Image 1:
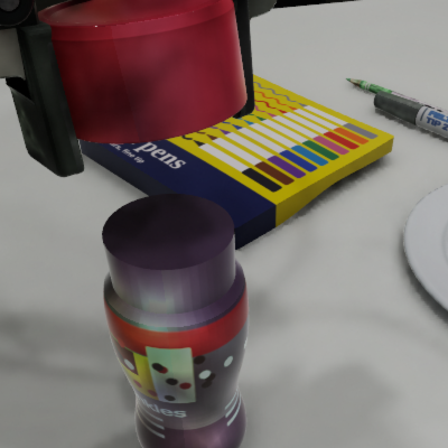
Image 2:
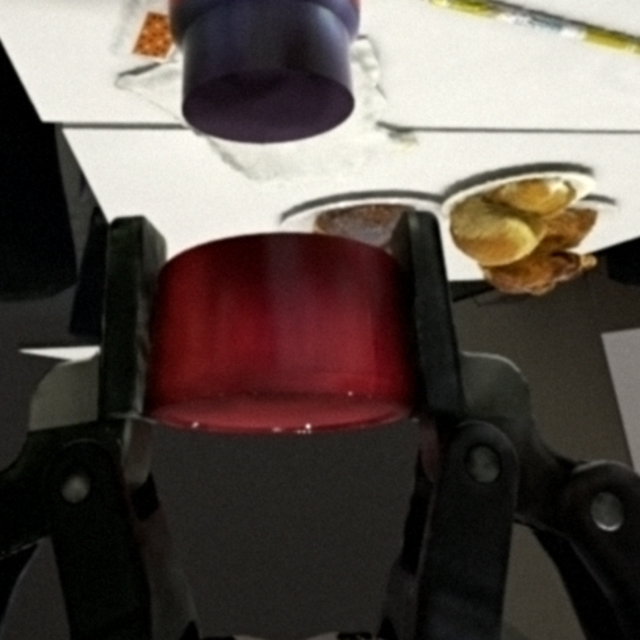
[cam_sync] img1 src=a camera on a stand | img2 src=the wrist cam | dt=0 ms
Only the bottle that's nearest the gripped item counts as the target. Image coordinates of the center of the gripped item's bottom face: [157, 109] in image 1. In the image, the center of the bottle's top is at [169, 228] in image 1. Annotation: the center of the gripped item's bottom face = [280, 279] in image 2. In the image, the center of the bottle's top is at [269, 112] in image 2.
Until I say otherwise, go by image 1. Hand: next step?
Swing the gripped item's tail end 7.2° to the right and 8.0° toward the viewer, pivoting on its leading end. Move the gripped item 0.6 mm toward the viewer. Then slide it straight on.
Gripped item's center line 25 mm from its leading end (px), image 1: [134, 11]
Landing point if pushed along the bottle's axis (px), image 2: [271, 111]
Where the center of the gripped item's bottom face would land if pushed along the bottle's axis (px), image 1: [170, 227]

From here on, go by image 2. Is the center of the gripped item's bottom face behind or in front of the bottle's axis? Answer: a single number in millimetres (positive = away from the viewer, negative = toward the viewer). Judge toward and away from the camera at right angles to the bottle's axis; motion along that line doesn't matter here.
-0.4
